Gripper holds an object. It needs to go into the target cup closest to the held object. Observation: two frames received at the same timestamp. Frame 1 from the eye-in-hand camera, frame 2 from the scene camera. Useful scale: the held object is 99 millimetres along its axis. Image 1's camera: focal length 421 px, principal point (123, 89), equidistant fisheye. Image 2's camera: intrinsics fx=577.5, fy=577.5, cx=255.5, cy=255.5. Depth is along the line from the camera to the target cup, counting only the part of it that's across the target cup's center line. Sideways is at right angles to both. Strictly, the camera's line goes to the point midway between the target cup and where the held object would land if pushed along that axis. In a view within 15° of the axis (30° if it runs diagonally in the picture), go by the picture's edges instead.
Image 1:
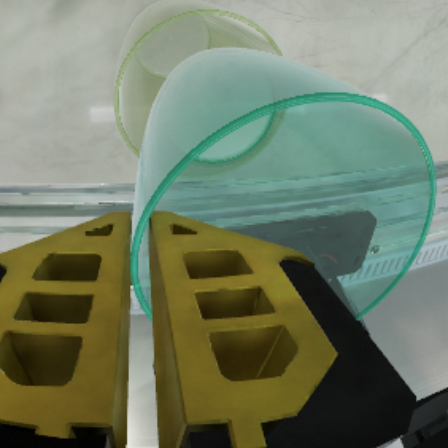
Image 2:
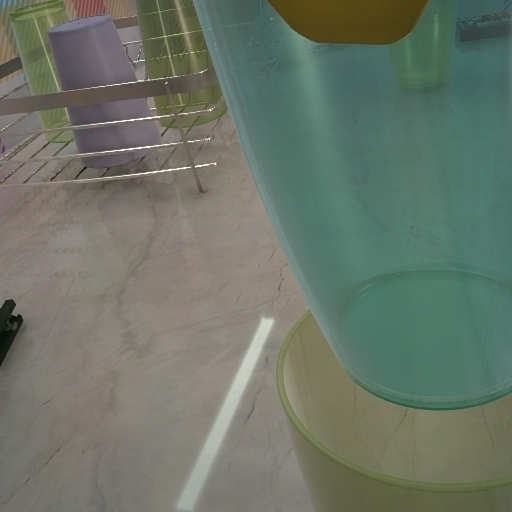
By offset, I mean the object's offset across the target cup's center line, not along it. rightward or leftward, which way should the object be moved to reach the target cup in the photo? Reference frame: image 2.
leftward

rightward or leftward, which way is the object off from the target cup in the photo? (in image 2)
rightward

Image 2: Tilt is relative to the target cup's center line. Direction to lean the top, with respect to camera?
Away from the camera.

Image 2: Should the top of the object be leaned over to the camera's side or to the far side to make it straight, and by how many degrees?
To the far side, 2 degrees.

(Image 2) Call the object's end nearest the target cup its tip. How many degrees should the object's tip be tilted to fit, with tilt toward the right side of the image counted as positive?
-3°

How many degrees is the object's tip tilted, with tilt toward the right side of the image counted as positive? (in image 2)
3°

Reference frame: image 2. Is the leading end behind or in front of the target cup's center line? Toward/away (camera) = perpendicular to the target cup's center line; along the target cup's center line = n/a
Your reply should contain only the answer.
Behind
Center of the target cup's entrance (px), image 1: (205, 101)
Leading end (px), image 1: (217, 107)
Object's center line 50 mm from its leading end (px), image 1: (247, 159)
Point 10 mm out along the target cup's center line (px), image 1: (210, 110)
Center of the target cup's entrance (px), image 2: (427, 355)
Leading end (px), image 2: (434, 335)
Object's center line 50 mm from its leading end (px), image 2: (419, 162)
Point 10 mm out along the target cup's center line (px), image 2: (426, 325)
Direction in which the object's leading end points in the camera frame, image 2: [0.23, 0.82, 0.52]
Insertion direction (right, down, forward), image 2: [0.18, 0.84, 0.51]
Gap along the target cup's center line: 2.9 mm
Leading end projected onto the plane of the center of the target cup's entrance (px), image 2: (435, 343)
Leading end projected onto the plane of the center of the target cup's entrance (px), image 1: (215, 104)

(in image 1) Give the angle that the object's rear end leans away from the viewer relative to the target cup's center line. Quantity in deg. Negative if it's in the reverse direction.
-3

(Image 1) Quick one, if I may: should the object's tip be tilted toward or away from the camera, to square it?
Toward
